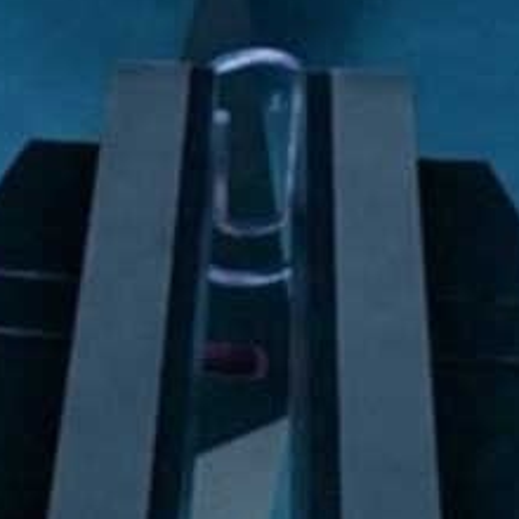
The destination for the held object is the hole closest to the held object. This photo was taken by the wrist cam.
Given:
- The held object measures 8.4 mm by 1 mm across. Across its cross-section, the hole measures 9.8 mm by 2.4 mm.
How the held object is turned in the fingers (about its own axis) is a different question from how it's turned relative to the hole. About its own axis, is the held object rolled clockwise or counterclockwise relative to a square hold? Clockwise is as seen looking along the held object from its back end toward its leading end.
Counterclockwise
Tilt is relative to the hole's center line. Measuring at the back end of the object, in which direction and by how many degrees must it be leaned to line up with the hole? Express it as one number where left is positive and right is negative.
-3.1°
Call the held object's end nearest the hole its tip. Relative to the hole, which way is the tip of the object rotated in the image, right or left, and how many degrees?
Right, 3.1 degrees
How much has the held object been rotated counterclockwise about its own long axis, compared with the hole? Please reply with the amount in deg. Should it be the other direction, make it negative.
8.8
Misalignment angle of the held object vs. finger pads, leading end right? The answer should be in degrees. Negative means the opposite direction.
0.4
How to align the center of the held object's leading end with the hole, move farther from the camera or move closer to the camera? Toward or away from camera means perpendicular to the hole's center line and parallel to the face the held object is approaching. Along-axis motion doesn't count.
Closer
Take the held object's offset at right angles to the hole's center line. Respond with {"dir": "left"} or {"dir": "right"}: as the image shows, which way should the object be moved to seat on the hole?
{"dir": "left"}
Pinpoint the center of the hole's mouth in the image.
(197, 357)
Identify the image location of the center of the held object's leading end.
(249, 282)
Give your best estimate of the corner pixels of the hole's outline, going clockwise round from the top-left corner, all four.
(137, 338), (259, 349), (258, 377), (134, 366)
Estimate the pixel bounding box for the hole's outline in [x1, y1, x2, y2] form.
[134, 338, 259, 377]
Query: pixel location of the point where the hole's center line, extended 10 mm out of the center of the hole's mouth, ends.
(204, 294)
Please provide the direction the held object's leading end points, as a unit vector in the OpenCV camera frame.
[0.01, 0.68, 0.73]
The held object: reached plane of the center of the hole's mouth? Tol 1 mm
No
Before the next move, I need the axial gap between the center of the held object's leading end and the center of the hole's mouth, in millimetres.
11.1
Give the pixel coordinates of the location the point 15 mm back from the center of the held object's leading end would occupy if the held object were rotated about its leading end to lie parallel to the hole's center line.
(266, 171)
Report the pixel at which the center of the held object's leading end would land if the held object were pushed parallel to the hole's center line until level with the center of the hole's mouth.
(239, 353)
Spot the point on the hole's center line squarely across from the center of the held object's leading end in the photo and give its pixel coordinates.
(205, 286)
